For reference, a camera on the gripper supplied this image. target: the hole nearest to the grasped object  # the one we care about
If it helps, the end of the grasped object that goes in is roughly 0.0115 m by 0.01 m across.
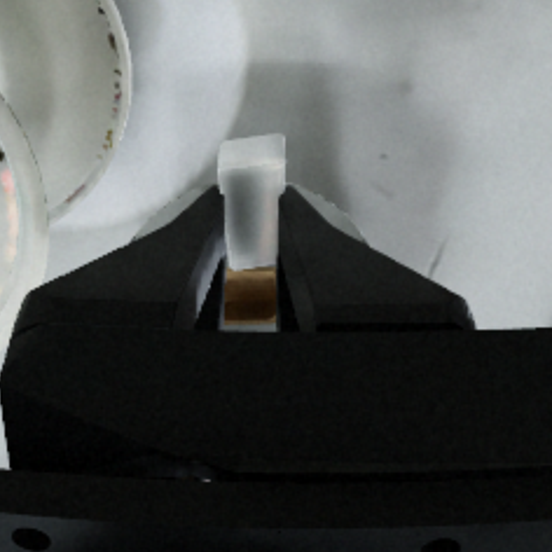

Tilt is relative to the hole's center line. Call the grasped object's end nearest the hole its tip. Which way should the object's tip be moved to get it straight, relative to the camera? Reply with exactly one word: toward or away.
away
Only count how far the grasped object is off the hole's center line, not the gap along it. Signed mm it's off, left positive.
-2 mm
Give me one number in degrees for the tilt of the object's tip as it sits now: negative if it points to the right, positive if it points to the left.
+4°
